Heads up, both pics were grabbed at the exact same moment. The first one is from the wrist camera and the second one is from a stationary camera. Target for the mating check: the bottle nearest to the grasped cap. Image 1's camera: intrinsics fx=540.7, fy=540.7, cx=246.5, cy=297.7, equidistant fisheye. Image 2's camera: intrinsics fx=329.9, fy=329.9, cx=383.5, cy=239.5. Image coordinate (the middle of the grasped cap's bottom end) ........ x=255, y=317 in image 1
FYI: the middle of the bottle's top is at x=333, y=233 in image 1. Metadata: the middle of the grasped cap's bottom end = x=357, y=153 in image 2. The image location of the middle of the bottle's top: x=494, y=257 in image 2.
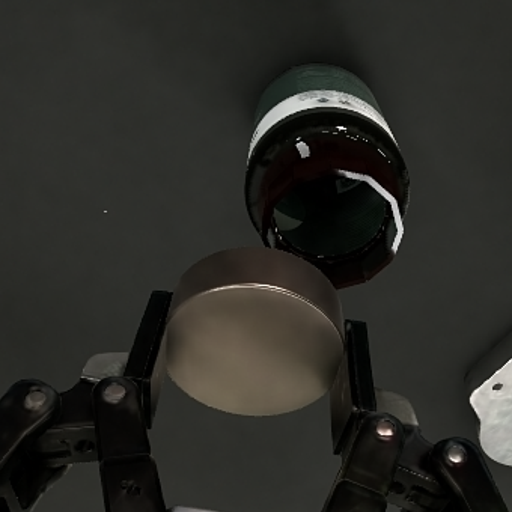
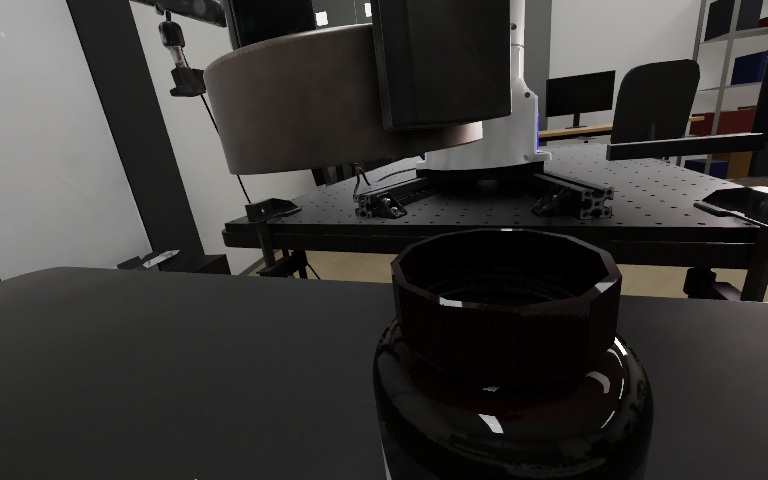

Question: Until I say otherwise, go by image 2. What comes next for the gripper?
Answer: Shift the grasped cap 29.1 mm to the right and 3.0 mm toward the viewer. Then guide it straight on.
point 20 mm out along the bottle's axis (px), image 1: x=337, y=268
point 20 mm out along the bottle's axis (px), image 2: x=492, y=170
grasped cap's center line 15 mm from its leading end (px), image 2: x=347, y=82
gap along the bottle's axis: 26.3 mm
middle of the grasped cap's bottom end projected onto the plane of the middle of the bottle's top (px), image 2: x=372, y=261
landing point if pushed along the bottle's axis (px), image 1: x=259, y=268
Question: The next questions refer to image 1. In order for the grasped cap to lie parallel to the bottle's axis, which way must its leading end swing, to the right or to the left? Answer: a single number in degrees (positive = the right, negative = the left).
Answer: -1
